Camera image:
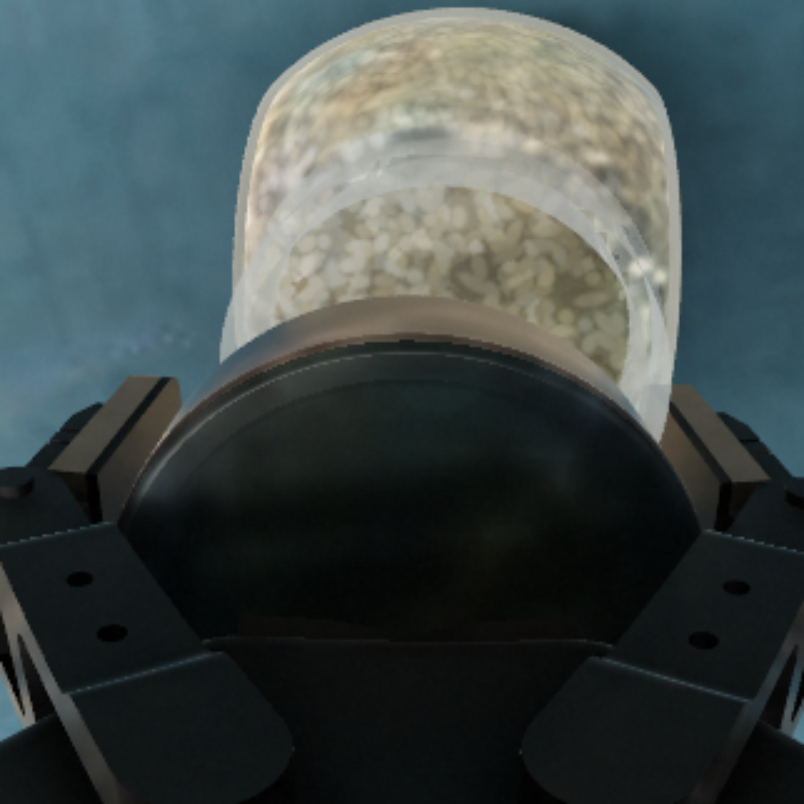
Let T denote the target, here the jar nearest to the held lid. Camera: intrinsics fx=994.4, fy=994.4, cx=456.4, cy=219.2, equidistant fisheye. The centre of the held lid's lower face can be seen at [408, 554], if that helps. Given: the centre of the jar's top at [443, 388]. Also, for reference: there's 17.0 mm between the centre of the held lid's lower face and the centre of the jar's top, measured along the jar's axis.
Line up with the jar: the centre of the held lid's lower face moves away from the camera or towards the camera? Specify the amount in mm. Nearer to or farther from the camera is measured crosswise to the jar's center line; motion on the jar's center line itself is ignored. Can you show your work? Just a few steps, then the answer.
Leading end at [408, 554], jar at [443, 388]
Gap along the axis ≈ 17.0 mm
Pushed straight on, it lands at [419, 488]
Its miss has a component of 102.9 px away from the camera
Scale that way ≈ 6.61 px/mm
Offset = 102.9 / 6.61 = 15.6 mm
=> Towards, 15.6 mm

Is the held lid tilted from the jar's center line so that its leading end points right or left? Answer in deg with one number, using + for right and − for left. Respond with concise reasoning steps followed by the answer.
Leading end at [408, 554]
10 mm back along its center line: [409, 593]
If it were straight, that would be at [401, 601]
The difference has a component of 6.8 px right
At about 8.84 px/mm, that's 6.8 / 8.84 = 0.8 mm
Its tail end leans asin(0.8 / 10) = 5° that way, so its leading end points left
=> -5

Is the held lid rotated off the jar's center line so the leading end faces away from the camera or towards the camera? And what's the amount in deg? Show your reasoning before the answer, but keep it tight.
Leading end at [408, 554]
10 mm back along its center line: [409, 593]
If it were straight, that would be at [401, 601]
The difference has a component of 8.7 px towards the camera
At about 7.02 px/mm, that's 8.7 / 7.02 = 1.2 mm
Its tail end leans asin(1.2 / 10) = 7° that way, so its leading end points away from the camera
=> Away, 7 degrees
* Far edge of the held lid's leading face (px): [379, 762]
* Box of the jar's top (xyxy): [219, 162, 671, 579]
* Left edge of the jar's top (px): [217, 351]
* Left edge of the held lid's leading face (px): [144, 515]
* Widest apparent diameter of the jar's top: 454 px
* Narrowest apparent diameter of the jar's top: 415 px
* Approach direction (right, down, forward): [0.04, -0.23, 0.97]
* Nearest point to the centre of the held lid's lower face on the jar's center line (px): [434, 445]
